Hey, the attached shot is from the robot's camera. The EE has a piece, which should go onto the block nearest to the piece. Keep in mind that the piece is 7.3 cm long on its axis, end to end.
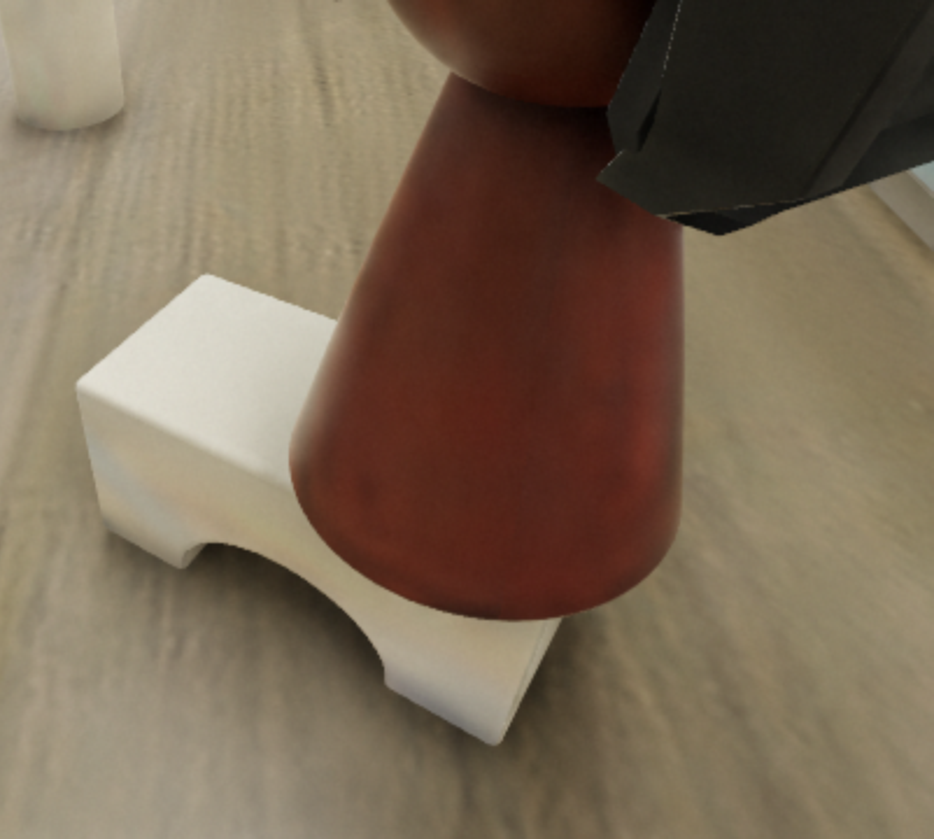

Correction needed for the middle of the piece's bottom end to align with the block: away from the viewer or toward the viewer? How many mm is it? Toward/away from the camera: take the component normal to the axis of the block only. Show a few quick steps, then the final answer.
Bottom at (473, 469), block at (341, 403)
Gap along the axis ≈ 3.2 mm
Pushed straight on, it lands at (468, 490)
Its miss has a component of 66.7 px toward the viewer
Scale that way ≈ 6.17 px/mm
Offset = 66.7 / 6.17 = 10.8 mm
Answer: away, 10.8 mm
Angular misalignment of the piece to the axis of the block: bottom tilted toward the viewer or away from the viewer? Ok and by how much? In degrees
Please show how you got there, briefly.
If it were straight, the piece would be seen about 44° from end-on
It's seen about 45° from end-on
Its back end leans 45 - 44 = 1° away from the viewer, so its bottom points toward the viewer
Answer: toward, 1°
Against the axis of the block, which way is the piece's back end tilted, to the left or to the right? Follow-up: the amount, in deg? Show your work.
Bottom at (473, 469)
30 mm back along its center line: (529, 219)
If it were straight, that would be at (533, 221)
The difference has a component of 3.6 px to the left
At about 12.88 px/mm, that's 3.6 / 12.88 = 0.3 mm
Its back end leans asin(0.3 / 30) = 1° that way, so its bottom points to the right
Answer: left, 1°
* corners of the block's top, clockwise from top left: (70, 383), (203, 269), (644, 426), (553, 609)
